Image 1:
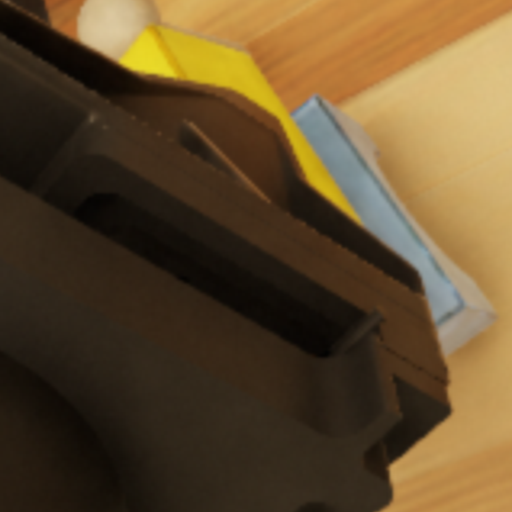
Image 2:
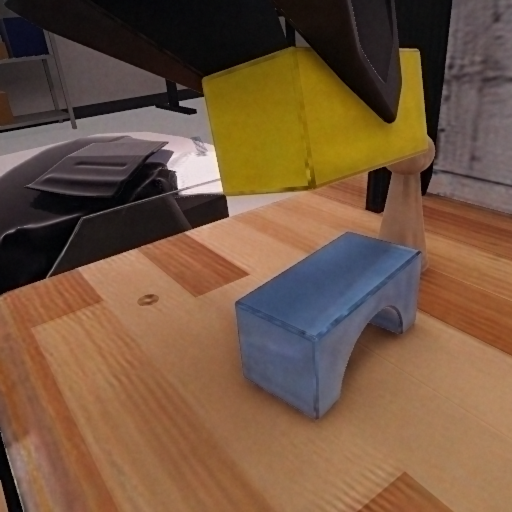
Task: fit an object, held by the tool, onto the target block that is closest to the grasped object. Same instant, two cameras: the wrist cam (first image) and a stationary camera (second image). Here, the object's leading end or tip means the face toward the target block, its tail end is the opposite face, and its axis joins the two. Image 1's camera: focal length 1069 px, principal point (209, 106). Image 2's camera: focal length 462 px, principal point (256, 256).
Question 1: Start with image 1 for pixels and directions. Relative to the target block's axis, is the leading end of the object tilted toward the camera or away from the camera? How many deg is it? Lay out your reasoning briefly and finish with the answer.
Leading end at (272, 206)
10 mm back along its center line: (239, 201)
If it were straight, that would be at (250, 197)
The difference has a component of 9.1 px away from the camera
At about 4.63 px/mm, that's 9.1 / 4.63 = 2.0 mm
Its tail end leans asin(2.0 / 10) = 12° that way, so its leading end points toward the camera
So: Toward, 12°
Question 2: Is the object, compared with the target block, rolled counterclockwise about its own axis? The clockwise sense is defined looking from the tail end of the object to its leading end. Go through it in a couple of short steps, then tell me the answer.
Across its leading end, its midline runs from (227, 254) to (320, 156)
Matched to the target block, that would run from (227, 252) to (321, 158)
So it's rolled about 2° counterclockwise
So: Yes
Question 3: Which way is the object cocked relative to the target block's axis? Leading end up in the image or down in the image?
Up
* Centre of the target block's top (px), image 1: (334, 232)
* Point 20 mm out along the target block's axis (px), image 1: (297, 216)
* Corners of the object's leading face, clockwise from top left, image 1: (249, 52), (404, 280), (298, 379), (167, 147)
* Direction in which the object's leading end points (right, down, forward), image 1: [0.67, 0.18, 0.72]
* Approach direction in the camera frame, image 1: [0.48, 0.26, 0.84]
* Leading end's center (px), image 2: (334, 172)
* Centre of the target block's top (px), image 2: (334, 273)
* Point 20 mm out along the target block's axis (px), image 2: (334, 214)
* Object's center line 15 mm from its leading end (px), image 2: (326, 117)
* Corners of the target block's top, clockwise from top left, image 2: (231, 301), (347, 229), (425, 249), (316, 340)
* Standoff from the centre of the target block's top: 32.7 mm
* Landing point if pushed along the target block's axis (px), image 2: (334, 274)
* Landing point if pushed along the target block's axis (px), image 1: (335, 232)
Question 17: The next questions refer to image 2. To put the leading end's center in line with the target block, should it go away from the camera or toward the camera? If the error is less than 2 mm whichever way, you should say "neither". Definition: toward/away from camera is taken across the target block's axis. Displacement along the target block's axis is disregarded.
neither
